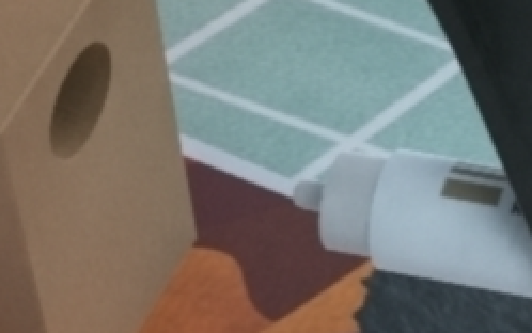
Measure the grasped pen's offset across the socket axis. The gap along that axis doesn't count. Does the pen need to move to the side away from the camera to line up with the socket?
Yes
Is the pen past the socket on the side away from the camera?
No
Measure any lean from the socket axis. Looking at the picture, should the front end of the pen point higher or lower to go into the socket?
higher
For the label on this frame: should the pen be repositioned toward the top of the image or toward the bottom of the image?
Top
